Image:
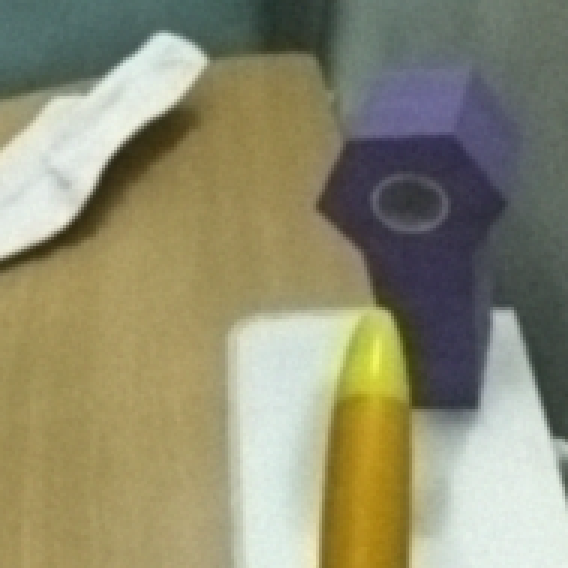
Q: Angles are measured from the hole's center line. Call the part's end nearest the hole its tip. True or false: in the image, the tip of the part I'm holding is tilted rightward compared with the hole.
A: False
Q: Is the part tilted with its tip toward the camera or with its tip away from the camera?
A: It's tilted 16.6° with its tip toward the camera.
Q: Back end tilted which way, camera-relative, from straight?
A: Away from the camera.
